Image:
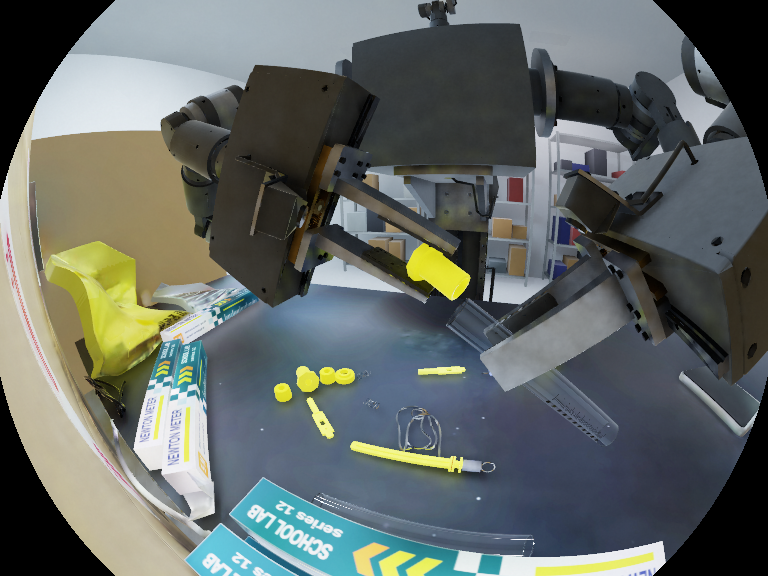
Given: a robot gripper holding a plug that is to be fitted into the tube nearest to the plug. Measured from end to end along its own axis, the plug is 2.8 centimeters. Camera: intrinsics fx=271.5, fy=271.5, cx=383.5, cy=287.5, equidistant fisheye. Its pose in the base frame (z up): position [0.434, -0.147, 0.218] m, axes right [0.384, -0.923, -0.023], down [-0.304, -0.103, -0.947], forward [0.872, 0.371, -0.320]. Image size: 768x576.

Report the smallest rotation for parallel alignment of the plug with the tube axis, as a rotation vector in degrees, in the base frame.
[7, -11, 17]
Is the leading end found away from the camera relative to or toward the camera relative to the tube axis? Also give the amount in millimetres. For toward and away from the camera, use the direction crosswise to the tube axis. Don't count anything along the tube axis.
Hard to tell from this view: probably between 15 mm toward and 2 mm away. A closer look or another angle would help.
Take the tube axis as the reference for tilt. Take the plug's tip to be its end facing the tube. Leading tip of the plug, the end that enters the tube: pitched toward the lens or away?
Toward the lens
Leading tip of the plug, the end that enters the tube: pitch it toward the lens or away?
Away
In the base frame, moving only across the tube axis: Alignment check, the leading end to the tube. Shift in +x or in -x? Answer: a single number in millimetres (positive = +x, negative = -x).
-1
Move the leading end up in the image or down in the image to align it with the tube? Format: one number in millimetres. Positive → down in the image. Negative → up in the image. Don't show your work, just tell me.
11
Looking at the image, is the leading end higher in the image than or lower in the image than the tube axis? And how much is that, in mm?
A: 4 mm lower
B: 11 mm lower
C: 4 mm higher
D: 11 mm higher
D
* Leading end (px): [460, 288]
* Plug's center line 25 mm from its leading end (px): [426, 261]
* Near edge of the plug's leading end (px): [457, 284]
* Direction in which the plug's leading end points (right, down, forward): [0.65, 0.58, -0.49]
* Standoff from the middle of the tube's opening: 6 mm
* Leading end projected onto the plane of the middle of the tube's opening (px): [470, 295]
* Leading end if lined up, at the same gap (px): [447, 304]
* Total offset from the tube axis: 11 mm
